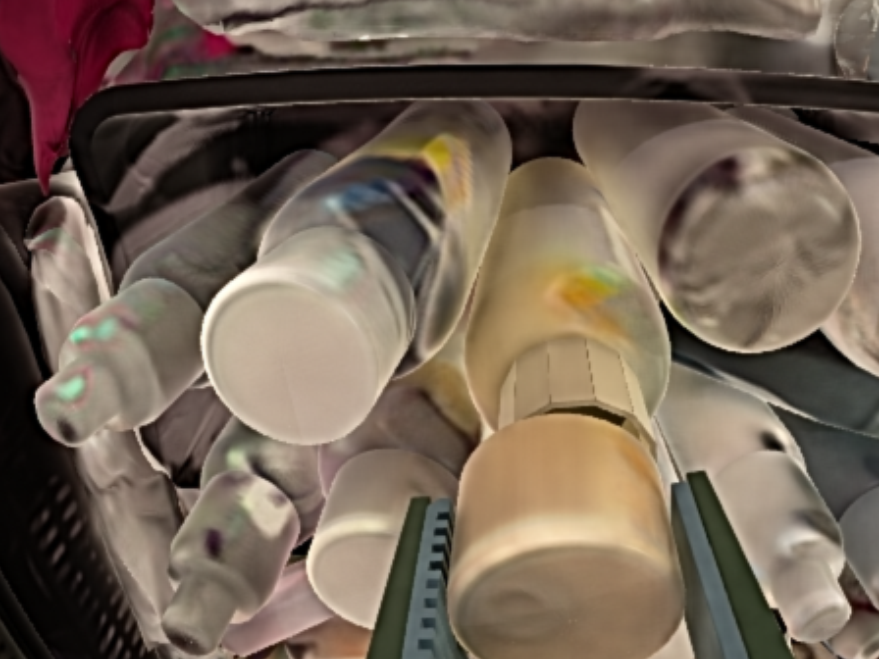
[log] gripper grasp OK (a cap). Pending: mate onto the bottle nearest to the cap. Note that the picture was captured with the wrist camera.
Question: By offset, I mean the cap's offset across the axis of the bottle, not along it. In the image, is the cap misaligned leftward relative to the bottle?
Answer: Yes
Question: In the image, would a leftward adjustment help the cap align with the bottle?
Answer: No
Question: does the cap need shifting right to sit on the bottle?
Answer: yes
